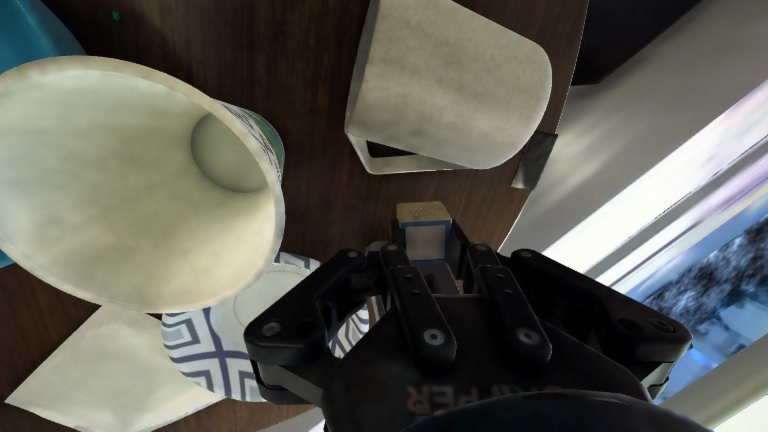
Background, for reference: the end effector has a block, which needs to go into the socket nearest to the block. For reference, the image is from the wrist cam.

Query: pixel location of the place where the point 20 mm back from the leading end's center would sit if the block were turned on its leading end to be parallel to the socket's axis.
(423, 230)
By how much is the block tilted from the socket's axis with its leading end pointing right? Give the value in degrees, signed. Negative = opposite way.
2
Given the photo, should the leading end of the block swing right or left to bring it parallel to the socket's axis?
Left
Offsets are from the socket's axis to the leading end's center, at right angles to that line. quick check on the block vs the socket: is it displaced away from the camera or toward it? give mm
away from the camera, 19 mm
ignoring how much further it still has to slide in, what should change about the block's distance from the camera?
make it closer
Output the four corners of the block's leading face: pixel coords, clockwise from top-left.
(397, 242), (439, 240), (450, 264), (400, 266)
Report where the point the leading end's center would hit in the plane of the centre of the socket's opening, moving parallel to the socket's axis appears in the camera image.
(420, 274)
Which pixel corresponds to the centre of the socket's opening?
(418, 297)
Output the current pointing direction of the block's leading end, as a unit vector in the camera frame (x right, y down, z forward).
[0.04, 0.92, 0.40]
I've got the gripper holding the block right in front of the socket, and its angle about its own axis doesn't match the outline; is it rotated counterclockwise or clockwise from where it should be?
It's rotated 9° clockwise from where it should be.
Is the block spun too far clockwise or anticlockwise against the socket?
clockwise
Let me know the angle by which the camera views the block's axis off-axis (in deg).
59 deg
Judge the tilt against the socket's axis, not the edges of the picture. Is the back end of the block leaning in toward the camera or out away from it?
away
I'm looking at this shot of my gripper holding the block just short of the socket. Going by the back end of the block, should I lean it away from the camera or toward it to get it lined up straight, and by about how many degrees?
Toward the camera, 16°
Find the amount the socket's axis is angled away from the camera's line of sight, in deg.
34 deg
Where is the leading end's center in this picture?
(421, 252)
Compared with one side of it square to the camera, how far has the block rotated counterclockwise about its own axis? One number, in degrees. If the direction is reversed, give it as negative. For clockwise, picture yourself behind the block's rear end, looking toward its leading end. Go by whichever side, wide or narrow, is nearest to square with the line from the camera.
10
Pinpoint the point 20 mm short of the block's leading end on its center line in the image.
(422, 225)
